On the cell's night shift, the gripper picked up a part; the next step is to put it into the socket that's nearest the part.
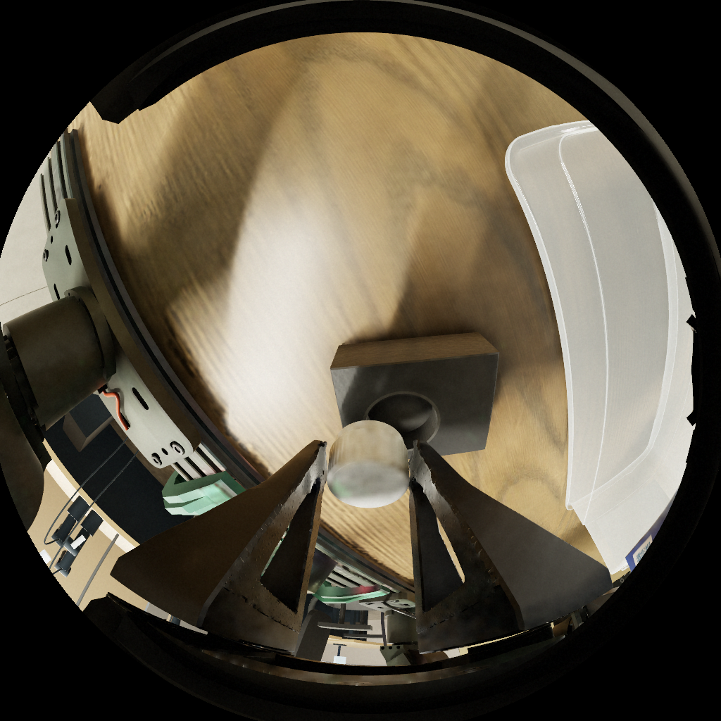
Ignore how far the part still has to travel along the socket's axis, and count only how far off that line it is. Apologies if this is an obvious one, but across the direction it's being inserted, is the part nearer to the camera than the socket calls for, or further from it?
further
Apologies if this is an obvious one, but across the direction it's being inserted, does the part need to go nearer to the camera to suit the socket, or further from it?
nearer
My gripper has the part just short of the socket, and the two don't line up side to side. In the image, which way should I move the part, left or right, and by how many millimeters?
Right, 14.1 mm
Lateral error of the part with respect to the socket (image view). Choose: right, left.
Left
